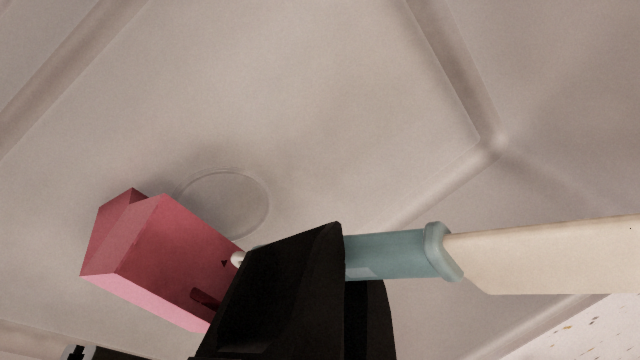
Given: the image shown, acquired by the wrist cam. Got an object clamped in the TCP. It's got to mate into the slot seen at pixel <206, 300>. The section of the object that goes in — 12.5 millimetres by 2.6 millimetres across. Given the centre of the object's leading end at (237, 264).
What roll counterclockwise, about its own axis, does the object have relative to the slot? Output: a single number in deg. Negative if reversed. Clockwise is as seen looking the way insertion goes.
1
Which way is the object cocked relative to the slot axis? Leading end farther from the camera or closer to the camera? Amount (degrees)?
farther, 1°
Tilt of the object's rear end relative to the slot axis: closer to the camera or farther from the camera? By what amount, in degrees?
closer, 1°
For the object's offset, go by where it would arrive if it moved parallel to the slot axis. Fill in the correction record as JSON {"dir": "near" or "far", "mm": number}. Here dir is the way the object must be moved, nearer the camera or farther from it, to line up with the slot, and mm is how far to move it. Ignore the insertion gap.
{"dir": "near", "mm": 8.3}
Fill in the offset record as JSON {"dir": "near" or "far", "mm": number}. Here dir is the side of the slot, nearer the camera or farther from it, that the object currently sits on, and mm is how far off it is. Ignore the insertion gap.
{"dir": "far", "mm": 8.3}
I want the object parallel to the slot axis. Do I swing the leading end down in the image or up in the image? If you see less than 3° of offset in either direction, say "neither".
neither
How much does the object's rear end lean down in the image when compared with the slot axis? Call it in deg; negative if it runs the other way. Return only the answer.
1
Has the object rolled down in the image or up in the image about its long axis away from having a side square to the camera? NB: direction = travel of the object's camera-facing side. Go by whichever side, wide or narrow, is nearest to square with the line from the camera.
up
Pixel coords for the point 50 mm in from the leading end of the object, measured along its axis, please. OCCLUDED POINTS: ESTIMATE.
(364, 255)
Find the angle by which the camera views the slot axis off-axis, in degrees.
35°
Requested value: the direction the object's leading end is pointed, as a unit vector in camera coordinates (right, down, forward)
[-0.78, 0.18, 0.60]
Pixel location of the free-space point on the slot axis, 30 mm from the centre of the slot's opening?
(274, 300)
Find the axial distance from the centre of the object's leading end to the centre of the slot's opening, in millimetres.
4.2 mm
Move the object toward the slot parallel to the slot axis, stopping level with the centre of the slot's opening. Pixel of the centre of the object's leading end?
(229, 264)
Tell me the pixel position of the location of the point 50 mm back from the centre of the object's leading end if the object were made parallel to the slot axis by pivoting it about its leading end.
(365, 253)
